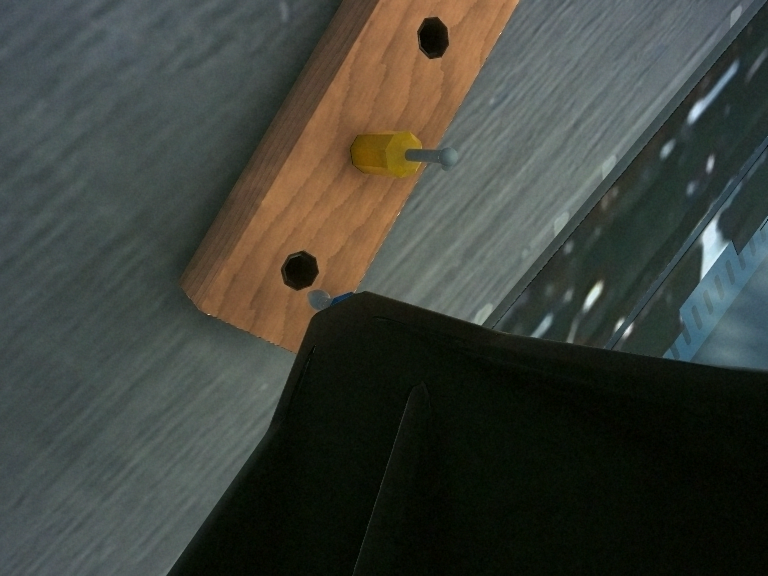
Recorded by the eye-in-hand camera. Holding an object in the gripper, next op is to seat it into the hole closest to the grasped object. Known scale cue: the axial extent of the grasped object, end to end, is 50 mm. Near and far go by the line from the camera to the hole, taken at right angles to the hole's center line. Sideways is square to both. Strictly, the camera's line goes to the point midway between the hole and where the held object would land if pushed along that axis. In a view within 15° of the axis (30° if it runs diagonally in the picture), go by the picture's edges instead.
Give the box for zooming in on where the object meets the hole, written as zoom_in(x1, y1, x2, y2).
zoom_in(240, 250, 350, 360)
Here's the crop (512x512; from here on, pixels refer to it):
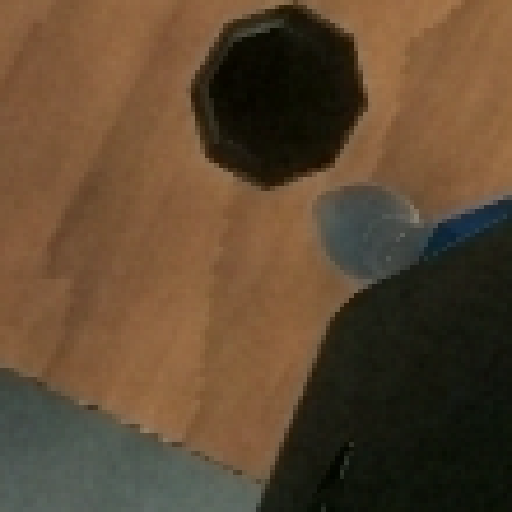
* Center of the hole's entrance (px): (279, 97)
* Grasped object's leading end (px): (326, 207)
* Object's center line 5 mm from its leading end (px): (371, 233)
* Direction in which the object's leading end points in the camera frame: [-0.53, -0.23, 0.82]
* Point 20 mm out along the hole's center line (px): (456, 194)
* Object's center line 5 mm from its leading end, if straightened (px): (369, 234)
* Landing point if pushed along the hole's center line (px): (267, 171)

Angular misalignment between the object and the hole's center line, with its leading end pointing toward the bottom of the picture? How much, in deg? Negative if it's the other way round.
+1

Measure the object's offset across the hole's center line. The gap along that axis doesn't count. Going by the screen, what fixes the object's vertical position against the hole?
Bring it higher
